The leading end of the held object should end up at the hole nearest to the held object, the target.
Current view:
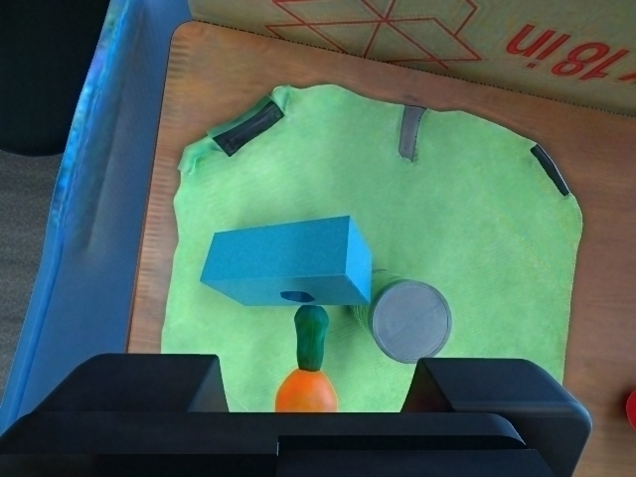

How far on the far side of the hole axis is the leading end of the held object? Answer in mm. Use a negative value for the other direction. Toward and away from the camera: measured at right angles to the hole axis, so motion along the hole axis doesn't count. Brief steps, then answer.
Leading end at (311, 305), hole at (297, 296)
Gap along the axis ≈ 5.7 mm
Pushed straight in, it lands at (313, 294)
Its miss has a component of 4.9 px nearer to the camera
Scale that way ≈ 0.59 px/mm
Offset = 4.9 / 0.59 = 8.3 mm
Final answer: -8.3
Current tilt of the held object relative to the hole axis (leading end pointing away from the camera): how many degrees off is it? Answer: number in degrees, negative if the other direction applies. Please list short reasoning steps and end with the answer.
If it were straight, the held object would be seen about 74° from end-on
It's seen about 89° from end-on
Its rear end leans 89 - 74 = 15° further from the camera, so its leading end points nearer to the camera
Final answer: -15
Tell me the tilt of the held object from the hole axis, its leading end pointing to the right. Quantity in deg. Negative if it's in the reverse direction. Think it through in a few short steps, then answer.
Leading end at (311, 305)
30 mm back along its center line: (308, 369)
If it were straight, that would be at (303, 369)
The difference has a component of 5.2 px to the right
At about 2.15 px/mm, that's 5.2 / 2.15 = 2.4 mm
Its rear end leans asin(2.4 / 30) = 5° that way, so its leading end points to the left
Final answer: -5
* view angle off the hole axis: 73°
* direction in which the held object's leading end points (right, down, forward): [0.05, -0.97, 0.22]
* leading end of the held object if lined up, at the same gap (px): (296, 307)
